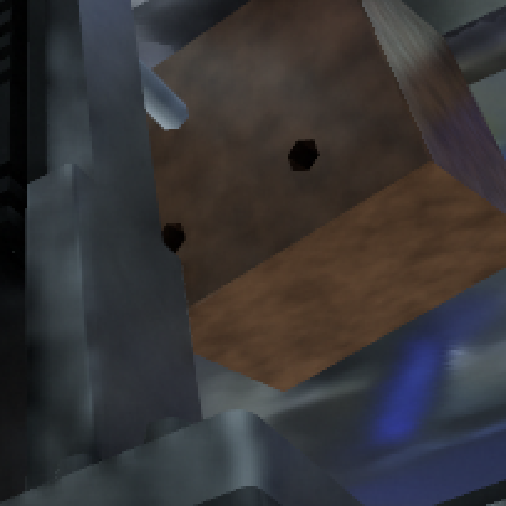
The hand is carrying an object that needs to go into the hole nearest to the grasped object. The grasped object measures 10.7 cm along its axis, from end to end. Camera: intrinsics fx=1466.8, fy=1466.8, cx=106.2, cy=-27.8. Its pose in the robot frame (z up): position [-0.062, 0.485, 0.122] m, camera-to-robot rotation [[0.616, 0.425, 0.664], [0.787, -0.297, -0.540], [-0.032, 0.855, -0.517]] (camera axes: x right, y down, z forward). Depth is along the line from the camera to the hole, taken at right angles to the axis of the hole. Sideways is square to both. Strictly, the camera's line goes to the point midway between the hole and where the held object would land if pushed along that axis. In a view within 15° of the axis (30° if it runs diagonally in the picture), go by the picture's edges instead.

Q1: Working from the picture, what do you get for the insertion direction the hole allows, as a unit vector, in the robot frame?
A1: [1.00, 0.00, 0.00]
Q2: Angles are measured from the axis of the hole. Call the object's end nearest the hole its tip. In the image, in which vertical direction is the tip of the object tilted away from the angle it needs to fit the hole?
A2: Down
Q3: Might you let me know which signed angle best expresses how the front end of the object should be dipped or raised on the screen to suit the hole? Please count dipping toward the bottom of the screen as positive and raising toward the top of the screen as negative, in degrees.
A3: -10.2°
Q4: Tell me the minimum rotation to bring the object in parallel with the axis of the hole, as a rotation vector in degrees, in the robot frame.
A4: [0, 12, 2]
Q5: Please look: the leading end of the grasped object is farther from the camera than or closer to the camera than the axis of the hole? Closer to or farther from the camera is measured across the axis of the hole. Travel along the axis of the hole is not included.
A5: farther
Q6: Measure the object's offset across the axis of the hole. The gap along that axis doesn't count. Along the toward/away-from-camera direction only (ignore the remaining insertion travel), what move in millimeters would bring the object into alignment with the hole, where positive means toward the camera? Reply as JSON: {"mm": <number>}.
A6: {"mm": 4.9}
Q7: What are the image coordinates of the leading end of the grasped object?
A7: (175, 117)
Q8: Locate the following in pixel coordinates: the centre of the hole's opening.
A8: (303, 155)
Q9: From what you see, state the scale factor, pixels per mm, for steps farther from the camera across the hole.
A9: 5.5
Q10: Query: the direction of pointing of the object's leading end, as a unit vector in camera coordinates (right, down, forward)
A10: [0.57, 0.60, 0.56]
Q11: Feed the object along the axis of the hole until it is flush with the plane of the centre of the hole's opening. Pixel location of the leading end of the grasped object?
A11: (262, 170)
